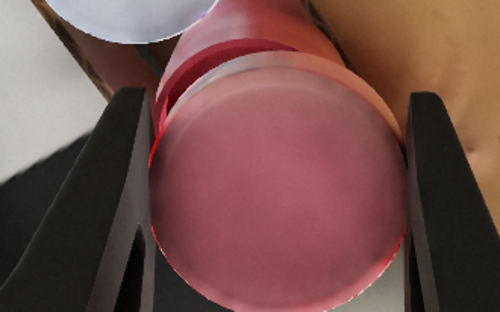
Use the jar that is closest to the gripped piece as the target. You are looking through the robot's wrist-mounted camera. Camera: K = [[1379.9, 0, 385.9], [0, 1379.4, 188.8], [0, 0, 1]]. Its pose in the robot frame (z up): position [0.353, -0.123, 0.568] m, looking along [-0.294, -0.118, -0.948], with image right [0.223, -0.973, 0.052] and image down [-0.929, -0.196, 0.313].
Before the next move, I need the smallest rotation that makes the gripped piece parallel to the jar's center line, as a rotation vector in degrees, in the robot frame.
[1, 0, 0]

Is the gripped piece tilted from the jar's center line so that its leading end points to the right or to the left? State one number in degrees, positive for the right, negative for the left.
+1

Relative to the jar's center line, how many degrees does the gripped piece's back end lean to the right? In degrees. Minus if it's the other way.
-1

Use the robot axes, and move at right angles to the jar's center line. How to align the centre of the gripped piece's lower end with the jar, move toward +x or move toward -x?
+x

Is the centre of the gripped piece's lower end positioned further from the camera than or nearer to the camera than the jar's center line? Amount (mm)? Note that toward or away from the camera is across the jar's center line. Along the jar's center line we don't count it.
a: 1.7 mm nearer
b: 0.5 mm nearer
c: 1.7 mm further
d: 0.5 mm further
c

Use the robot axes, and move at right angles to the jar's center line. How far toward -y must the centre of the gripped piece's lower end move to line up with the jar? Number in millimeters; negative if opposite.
-4.3

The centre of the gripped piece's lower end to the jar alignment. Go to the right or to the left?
left

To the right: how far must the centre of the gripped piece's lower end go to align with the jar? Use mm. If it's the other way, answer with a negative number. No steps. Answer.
-4.2

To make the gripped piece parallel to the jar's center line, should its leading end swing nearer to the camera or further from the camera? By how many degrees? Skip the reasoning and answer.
nearer, 1 degree

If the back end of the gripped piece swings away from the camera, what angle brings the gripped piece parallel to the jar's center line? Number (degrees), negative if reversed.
+1

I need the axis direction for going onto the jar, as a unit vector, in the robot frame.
[0.00, 0.00, -1.00]

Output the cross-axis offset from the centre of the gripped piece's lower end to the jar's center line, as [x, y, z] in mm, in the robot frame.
[1.3, 4.3, 0.0]
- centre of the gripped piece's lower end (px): (282, 174)
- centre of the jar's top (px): (251, 136)
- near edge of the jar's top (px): (261, 38)
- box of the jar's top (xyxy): [151, 39, 350, 230]
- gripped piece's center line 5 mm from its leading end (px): (280, 187)
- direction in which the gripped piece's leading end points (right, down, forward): [-0.03, -0.30, 0.95]
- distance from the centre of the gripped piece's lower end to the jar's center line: 4.5 mm
